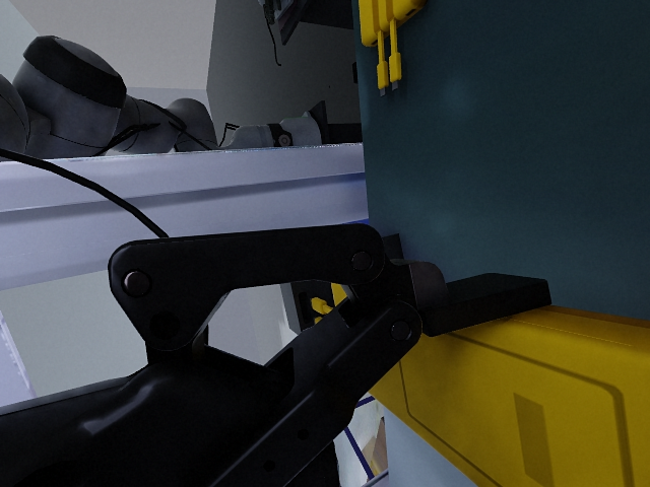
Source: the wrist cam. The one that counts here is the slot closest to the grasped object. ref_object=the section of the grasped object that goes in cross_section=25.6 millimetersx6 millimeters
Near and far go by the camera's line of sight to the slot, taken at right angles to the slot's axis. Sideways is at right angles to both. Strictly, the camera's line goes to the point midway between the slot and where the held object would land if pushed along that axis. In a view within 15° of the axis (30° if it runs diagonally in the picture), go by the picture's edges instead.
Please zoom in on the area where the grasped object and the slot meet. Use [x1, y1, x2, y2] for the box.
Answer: [250, 260, 360, 370]
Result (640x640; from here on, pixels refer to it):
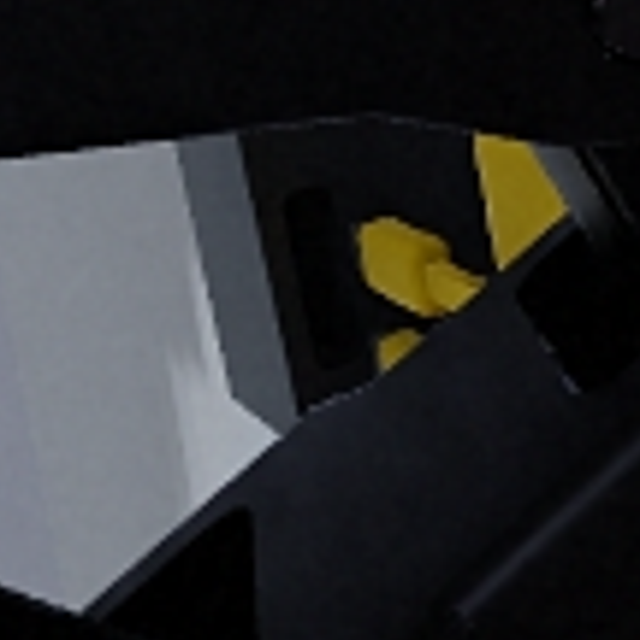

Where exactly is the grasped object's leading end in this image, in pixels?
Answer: (370, 299)

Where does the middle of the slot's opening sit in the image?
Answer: (323, 277)

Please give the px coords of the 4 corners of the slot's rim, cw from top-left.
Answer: (279, 195), (328, 181), (366, 357), (318, 374)

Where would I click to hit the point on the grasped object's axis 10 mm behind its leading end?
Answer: (398, 314)

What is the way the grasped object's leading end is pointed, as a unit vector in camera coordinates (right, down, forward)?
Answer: [-0.42, 0.03, 0.91]

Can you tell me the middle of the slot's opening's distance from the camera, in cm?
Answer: 23.8 cm

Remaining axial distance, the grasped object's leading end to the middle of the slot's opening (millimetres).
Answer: 12.2 mm

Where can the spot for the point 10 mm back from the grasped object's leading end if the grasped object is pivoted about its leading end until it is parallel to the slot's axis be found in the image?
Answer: (398, 311)

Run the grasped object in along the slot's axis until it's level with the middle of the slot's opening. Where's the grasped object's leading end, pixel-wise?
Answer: (340, 284)

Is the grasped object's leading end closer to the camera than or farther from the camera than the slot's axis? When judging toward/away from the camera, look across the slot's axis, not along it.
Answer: farther

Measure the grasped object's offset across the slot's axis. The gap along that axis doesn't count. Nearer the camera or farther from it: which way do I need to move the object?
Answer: Nearer the camera.

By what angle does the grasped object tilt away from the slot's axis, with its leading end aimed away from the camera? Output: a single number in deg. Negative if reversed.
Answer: -1

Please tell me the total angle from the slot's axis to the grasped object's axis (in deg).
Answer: 2
